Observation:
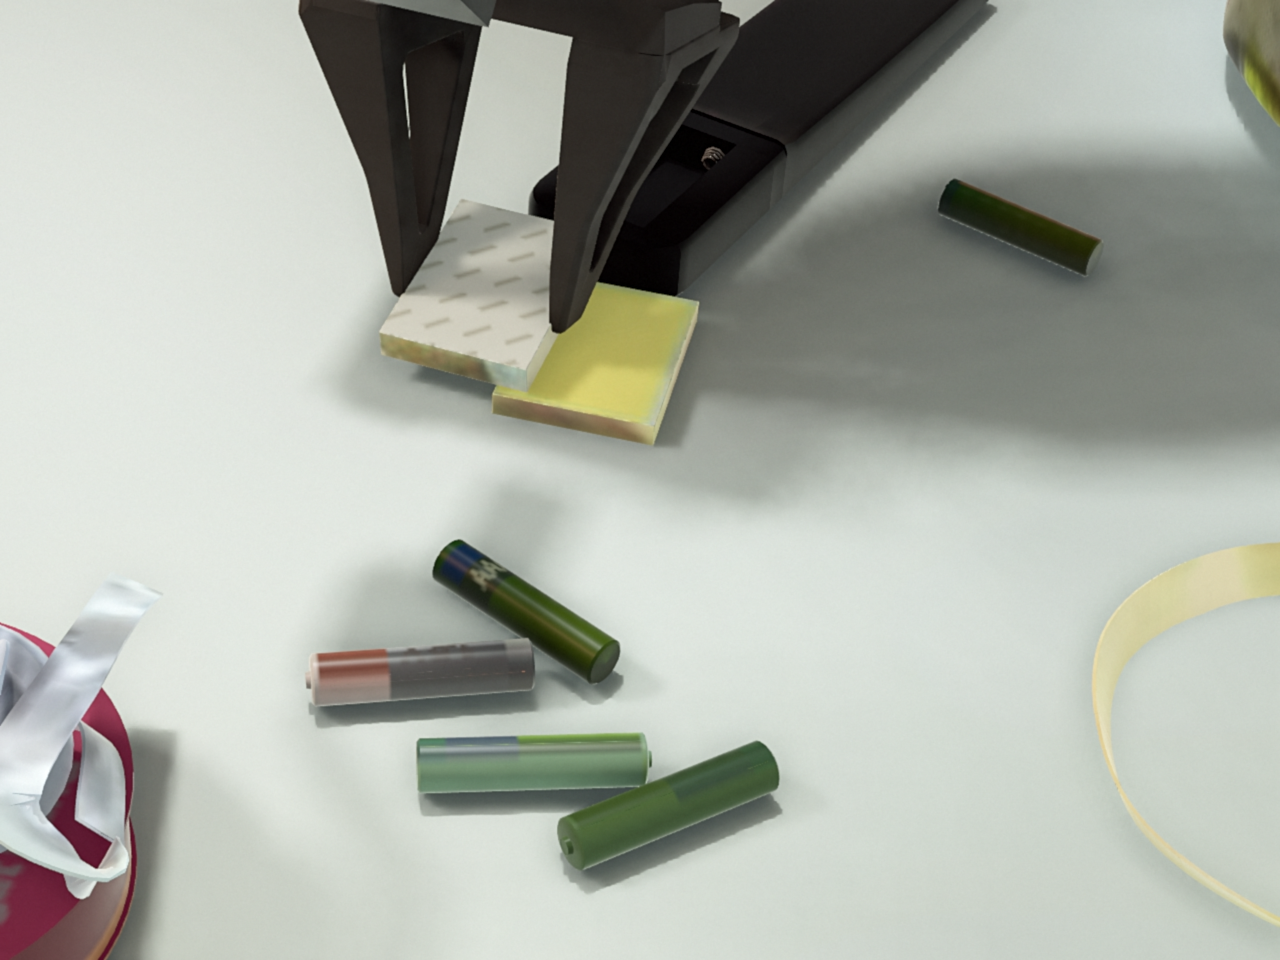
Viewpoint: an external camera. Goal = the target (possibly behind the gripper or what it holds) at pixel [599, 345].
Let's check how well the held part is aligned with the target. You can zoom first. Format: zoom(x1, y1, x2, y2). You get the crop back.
zoom(270, 0, 980, 710)
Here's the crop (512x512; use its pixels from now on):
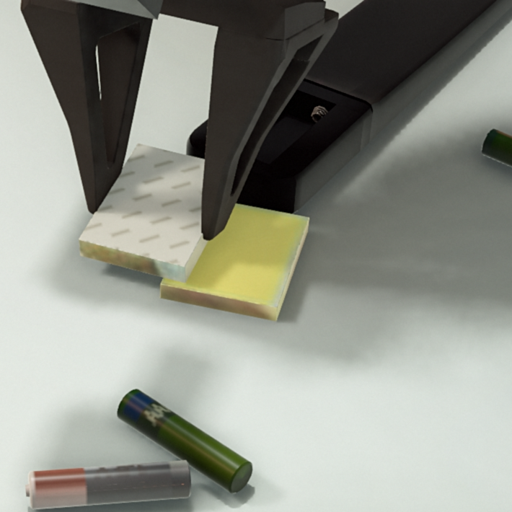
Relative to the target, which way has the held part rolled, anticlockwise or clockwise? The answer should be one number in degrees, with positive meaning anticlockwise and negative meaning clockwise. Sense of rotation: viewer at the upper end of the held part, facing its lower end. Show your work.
Across its lower end, its midline runs from [110, 206] to [212, 232]
Matched to the target, that would run from [108, 210] to [214, 228]
So it's rolled about 6° clockwise
So: -6
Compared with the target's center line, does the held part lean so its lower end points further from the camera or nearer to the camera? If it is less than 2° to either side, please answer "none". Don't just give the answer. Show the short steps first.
If it were straight, the held part would be seen about 54° from end-on
It's seen about 47° from end-on
Its upper end leans 54 - 47 = 7° nearer to the camera, so its lower end points further from the camera
So: further
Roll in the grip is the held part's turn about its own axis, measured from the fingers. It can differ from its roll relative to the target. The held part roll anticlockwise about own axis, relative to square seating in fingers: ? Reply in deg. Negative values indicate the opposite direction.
+1
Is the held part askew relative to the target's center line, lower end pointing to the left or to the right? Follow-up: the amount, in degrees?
right, 3°
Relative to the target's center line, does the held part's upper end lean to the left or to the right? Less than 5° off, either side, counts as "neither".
neither
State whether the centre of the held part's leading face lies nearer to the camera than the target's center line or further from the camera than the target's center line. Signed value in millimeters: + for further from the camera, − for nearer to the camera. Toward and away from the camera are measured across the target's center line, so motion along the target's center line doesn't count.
+8.8
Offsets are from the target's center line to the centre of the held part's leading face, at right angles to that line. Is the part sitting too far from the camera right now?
Yes
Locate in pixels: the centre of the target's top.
[237, 249]
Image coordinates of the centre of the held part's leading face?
[161, 219]
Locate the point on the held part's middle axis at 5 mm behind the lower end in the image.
[160, 208]
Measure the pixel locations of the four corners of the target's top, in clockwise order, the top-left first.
[199, 197], [309, 218], [278, 305], [161, 282]
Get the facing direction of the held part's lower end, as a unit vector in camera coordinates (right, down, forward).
[-0.02, 0.68, 0.74]
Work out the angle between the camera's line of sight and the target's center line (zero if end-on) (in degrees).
53°
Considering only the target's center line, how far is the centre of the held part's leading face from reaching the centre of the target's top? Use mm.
3.7 mm
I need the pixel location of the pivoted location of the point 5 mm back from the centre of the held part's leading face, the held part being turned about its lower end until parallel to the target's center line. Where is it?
[161, 207]
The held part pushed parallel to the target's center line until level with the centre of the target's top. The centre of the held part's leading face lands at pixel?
[160, 228]
